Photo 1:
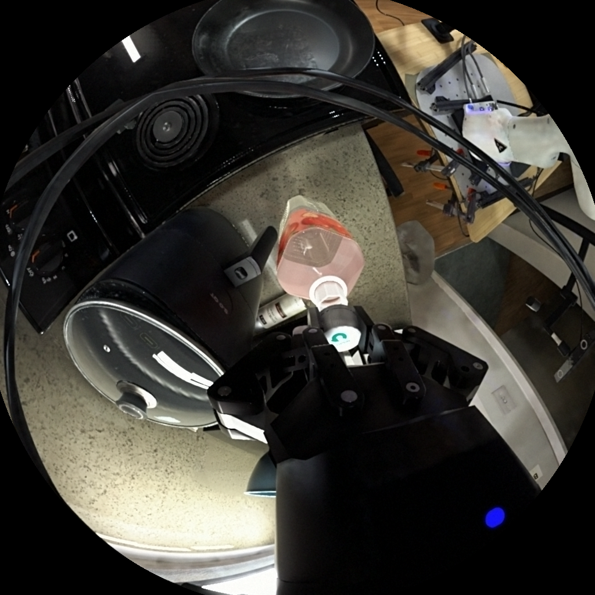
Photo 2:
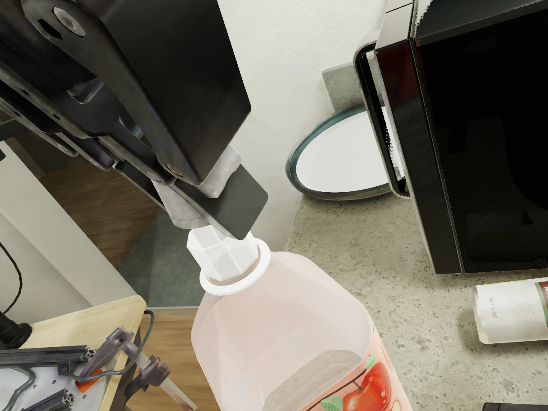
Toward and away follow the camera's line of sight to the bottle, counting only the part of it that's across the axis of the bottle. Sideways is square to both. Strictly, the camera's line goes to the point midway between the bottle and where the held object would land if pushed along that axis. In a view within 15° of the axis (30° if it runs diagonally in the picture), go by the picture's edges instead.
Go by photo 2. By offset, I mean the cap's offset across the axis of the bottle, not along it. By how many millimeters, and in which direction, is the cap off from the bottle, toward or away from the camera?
3.2 mm away from the camera

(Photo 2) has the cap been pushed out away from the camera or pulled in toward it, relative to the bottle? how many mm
pushed out away from the camera, 3.2 mm

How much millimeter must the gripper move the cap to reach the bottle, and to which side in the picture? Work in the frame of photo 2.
3.5 mm to the left

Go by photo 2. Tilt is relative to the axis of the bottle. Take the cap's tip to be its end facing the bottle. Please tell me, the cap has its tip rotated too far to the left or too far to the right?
Too far to the left.

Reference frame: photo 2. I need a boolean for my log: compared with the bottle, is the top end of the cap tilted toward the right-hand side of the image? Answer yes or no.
yes

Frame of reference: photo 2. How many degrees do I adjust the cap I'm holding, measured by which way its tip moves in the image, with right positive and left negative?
6°
